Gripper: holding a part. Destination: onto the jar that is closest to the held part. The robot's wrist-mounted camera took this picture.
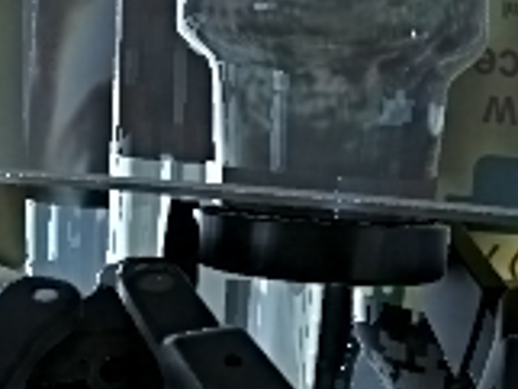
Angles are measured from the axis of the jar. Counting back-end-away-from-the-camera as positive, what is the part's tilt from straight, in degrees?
-5 degrees
